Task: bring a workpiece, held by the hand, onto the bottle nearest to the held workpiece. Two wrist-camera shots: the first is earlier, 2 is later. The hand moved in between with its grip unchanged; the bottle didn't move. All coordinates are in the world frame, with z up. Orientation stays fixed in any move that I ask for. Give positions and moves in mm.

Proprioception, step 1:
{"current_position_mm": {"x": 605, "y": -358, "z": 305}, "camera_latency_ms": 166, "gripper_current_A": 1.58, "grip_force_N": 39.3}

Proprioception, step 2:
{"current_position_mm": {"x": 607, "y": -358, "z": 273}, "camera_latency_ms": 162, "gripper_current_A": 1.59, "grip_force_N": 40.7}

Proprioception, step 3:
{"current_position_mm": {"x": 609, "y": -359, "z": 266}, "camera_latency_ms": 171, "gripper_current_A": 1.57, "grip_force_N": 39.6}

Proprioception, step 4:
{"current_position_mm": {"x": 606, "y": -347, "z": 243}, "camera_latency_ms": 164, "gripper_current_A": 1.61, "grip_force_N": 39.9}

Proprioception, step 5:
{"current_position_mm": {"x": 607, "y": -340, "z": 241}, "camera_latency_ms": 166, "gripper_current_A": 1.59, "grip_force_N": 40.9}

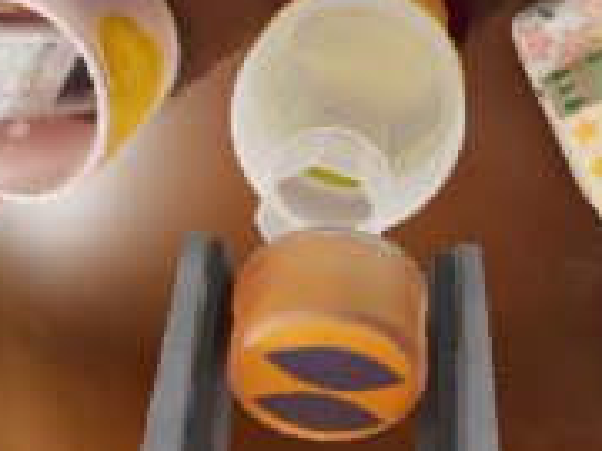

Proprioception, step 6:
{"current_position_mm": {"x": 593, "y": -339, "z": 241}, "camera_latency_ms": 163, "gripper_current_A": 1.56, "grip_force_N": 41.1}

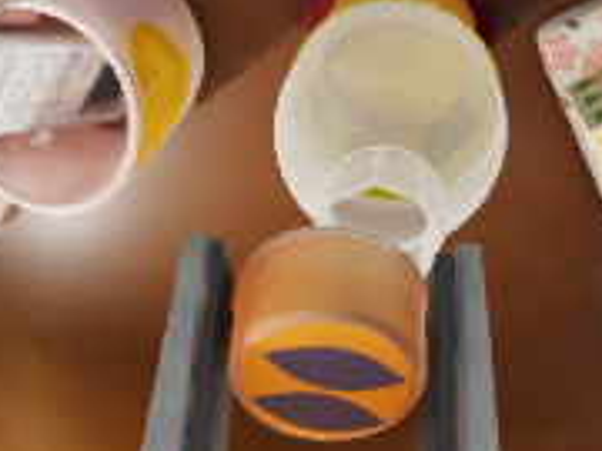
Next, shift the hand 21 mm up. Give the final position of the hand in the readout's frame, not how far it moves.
{"x": 593, "y": -339, "z": 262}
